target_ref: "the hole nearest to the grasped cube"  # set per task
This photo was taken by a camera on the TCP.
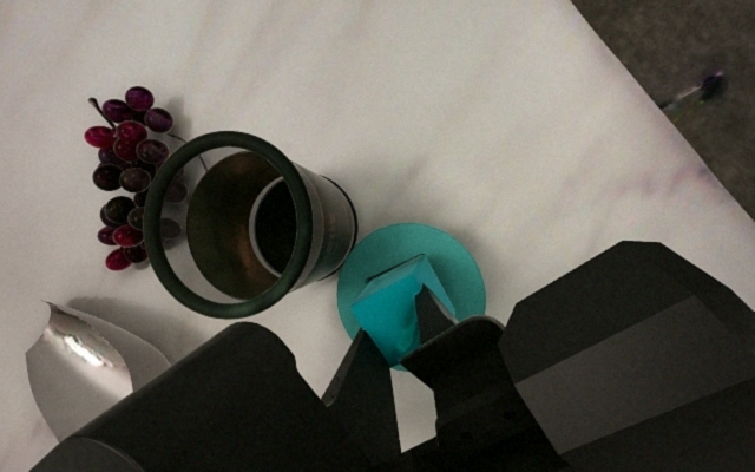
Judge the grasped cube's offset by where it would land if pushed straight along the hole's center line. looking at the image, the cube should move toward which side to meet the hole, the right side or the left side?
the left side

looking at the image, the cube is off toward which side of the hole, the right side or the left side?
the right side

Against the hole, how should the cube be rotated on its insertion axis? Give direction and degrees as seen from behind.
Clockwise 3°

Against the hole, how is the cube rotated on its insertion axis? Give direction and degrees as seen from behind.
Anticlockwise 3°

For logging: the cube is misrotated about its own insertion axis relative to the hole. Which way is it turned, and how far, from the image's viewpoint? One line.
counterclockwise 3 degrees

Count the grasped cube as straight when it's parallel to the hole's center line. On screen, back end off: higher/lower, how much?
Lower, 8°

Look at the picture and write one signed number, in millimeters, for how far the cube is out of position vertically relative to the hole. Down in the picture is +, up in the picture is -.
-3.0 mm

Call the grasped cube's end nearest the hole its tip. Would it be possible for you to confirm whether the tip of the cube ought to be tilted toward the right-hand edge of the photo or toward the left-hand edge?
It ought to be tilted toward the left-hand edge.

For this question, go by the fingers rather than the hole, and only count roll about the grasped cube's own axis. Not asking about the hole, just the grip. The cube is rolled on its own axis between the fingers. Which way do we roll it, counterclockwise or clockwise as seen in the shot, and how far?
Counterclockwise, 9°

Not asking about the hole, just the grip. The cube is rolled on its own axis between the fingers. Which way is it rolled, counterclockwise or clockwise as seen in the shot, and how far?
Clockwise, 9°
